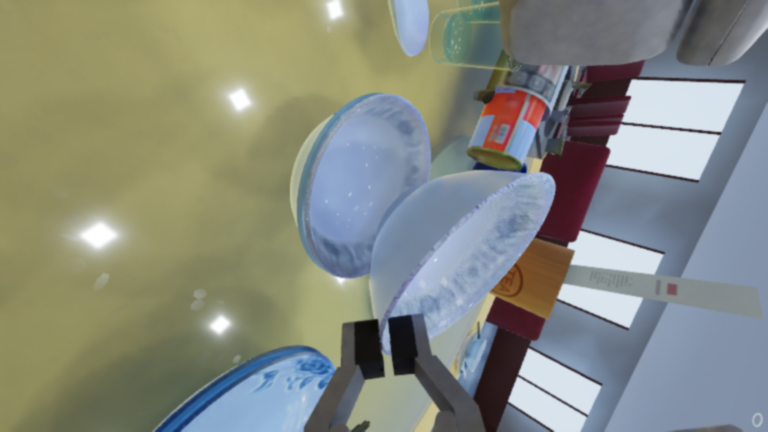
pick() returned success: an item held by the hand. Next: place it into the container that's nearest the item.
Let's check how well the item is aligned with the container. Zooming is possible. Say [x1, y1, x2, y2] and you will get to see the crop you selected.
[180, 0, 590, 410]
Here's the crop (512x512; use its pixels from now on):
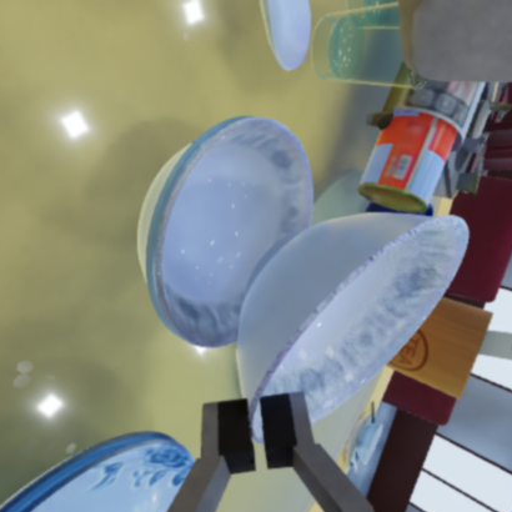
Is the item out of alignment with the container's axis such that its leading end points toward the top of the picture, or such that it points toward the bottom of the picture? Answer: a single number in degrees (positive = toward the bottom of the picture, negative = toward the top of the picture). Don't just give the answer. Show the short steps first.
Leading end at (288, 272)
30 mm back along its center line: (334, 314)
If it were straight, that would be at (348, 294)
The difference has a component of 23.5 px toward the bottom of the picture
At about 2.37 px/mm, that's 23.5 / 2.37 = 9.9 mm
Its rear end leans asin(9.9 / 30) = 19° that way, so its leading end points toward the top of the picture
Answer: -19
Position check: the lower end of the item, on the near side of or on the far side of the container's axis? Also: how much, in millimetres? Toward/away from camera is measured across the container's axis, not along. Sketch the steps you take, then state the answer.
Leading end at (288, 272), container at (252, 241)
Gap along the axis ≈ 23.3 mm
Pushed straight in, it lands at (250, 258)
Its miss has a component of 3.0 px to the far side
Scale that way ≈ 1.14 px/mm
Offset = 3.0 / 1.14 = 2.6 mm
Answer: 2.6 mm to the far side
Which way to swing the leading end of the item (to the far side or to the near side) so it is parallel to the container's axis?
near side
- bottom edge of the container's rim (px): (216, 345)
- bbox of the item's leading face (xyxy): [245, 227, 328, 312]
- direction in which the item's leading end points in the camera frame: [-0.58, -0.59, 0.56]
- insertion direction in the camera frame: [-0.78, -0.30, 0.54]
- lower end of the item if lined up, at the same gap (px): (292, 254)
